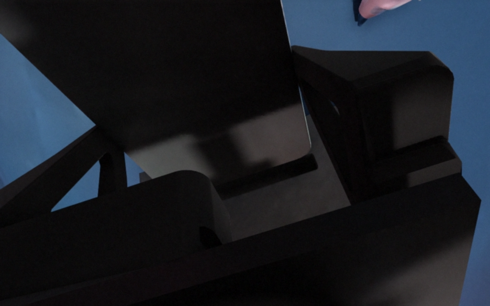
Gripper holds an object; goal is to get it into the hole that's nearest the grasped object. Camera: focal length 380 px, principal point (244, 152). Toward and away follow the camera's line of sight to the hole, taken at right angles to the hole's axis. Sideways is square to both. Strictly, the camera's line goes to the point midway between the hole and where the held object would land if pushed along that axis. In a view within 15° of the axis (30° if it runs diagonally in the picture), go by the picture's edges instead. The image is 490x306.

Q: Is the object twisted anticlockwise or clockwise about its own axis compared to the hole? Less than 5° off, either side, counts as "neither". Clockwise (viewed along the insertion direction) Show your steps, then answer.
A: Across its leading end, its midline runs from (178, 191) to (304, 150)
Matched to the hole, that would run from (179, 191) to (303, 149)
So it's rolled about 1° clockwise
So: neither

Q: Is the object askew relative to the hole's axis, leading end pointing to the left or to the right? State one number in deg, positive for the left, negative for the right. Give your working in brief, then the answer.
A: Leading end at (240, 170)
50 mm back along its center line: (210, 118)
If it were straight, that would be at (210, 117)
The difference has a component of 0.8 px to the left
At about 2.31 px/mm, that's 0.8 / 2.31 = 0.3 mm
Its tail end leans asin(0.3 / 50) = 0° that way
So: 0

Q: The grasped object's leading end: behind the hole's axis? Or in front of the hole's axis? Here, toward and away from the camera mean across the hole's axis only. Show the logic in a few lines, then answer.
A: Leading end at (240, 170), hole at (246, 183)
Gap along the axis ≈ 10.5 mm
Pushed straight in, it lands at (245, 179)
Its miss has a component of 3.9 px away from the viewer
Scale that way ≈ 1.54 px/mm
Offset = 3.9 / 1.54 = 2.5 mm
So: behind
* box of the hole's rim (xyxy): [178, 152, 319, 214]
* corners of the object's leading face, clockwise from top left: (177, 183), (301, 143), (306, 157), (179, 198)
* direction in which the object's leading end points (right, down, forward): [0.25, 0.49, 0.83]
